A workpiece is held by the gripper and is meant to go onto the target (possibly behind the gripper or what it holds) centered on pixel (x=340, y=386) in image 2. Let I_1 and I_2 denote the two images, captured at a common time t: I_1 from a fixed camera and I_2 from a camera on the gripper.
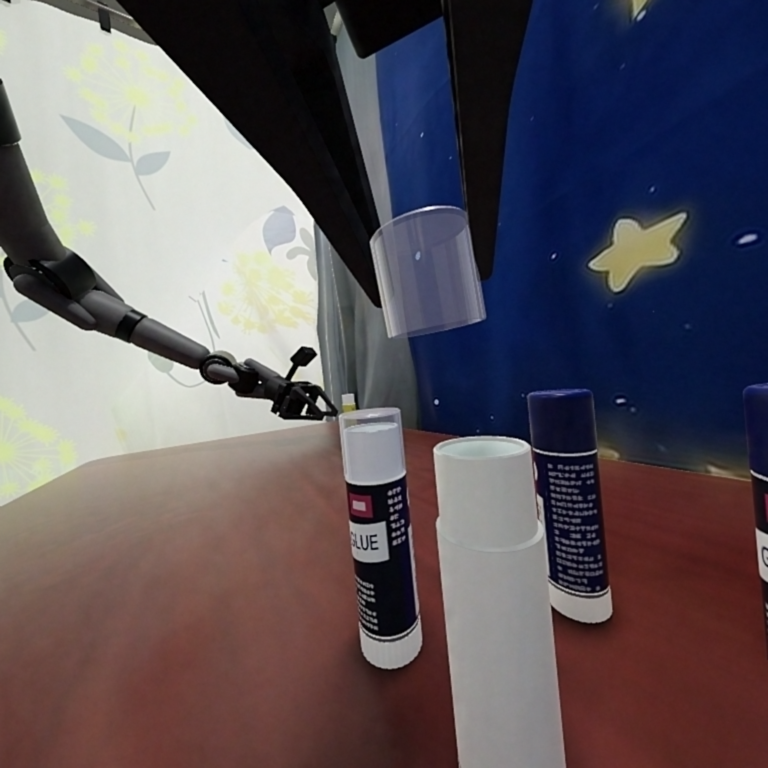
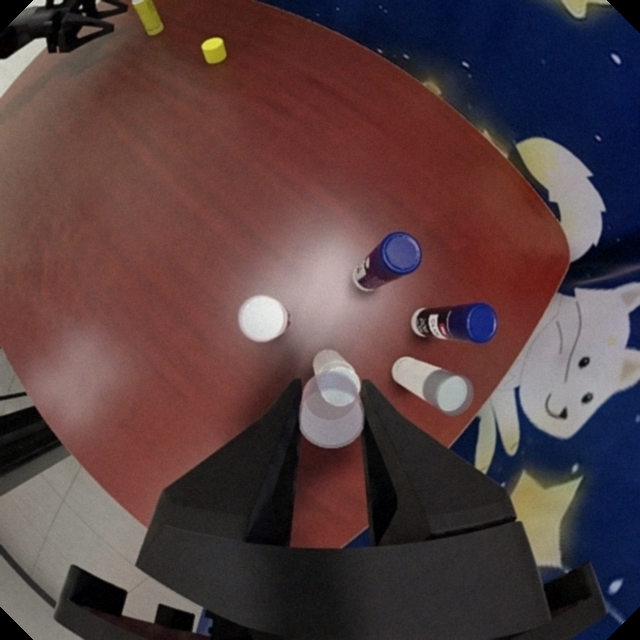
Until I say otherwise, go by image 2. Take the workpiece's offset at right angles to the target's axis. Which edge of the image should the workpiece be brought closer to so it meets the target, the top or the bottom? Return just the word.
bottom
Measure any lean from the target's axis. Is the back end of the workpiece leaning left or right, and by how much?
Left, 4°
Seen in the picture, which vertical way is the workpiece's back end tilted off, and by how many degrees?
Down, 6°
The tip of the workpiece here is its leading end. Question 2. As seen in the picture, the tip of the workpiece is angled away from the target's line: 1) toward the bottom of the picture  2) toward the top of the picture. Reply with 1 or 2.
2
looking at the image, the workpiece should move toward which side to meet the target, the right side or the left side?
the right side
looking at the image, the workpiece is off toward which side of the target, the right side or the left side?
the left side
